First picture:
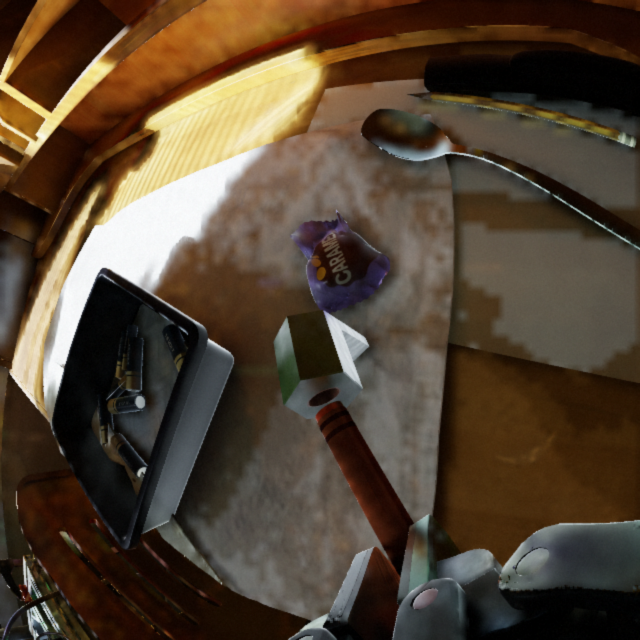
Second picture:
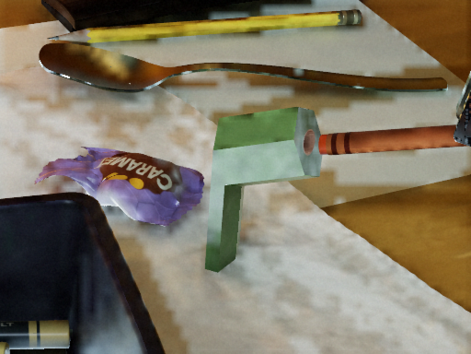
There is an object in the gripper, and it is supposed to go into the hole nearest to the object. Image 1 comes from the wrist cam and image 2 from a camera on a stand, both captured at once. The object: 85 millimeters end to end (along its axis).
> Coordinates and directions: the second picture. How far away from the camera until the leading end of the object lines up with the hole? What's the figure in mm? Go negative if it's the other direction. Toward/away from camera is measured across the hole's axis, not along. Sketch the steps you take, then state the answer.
The second picture: leading end at (320, 145), hole at (309, 142)
The first picture: leading end at (327, 409), hole at (323, 397)
Let g be the gap along the axis, d the offset away from the second picture's camera, and s the offset downward in the second picture
s ≈ 1.6 mm
In the second picture it looks 4.1 mm out along the axis: 0.93 g + 0.38 d = 4.1
In the first picture it looks 0.3 mm across the axis (right is positive): 1.0 d + 0.01 s = 0.3
Solving: g = 4.3 mm, d = 0.3 mm
Answer: -0.3
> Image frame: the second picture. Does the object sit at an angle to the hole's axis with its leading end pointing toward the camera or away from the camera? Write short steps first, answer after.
If it were straight, the object would be seen about 68° from end-on
It's seen about 80° from end-on
Its tail end leans 80 - 68 = 12° away from the camera, so its leading end points toward the camera
Answer: toward
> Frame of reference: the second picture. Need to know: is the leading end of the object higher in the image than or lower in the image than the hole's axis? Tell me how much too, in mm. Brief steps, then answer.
Leading end at (320, 145), hole at (309, 142)
Gap along the axis ≈ 4.3 mm
Pushed straight in, it lands at (310, 146)
Its miss has a component of 4.3 px down in the image
Scale that way ≈ 2.62 px/mm
Offset = 4.3 / 2.62 = 1.6 mm
Answer: lower, 1.6 mm
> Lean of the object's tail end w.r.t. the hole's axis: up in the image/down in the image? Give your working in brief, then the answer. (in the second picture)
Leading end at (320, 145)
30 mm back along its center line: (398, 139)
If it were straight, that would be at (394, 135)
The difference has a component of 4.8 px down in the image
At about 2.68 px/mm, that's 4.8 / 2.68 = 1.8 mm
Its tail end leans asin(1.8 / 30) = 3° that way, so its leading end points up in the image
Answer: down
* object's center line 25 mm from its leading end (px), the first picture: (358, 466)
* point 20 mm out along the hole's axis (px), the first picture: (336, 444)
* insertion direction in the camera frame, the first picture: [-0.20, -0.65, 0.73]
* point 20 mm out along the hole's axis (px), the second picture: (358, 135)
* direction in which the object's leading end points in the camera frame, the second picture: [-0.97, 0.06, 0.24]
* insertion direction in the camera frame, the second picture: [-0.89, 0.11, 0.43]
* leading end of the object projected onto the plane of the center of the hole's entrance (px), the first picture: (325, 399)
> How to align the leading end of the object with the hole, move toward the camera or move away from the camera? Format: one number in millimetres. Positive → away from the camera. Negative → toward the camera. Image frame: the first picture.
-1.6
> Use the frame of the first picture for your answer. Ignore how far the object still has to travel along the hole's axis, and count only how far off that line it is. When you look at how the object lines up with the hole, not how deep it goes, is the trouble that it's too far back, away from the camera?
Yes
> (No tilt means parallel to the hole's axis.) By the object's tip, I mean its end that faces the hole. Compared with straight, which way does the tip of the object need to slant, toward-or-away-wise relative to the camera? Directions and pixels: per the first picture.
Away from the camera
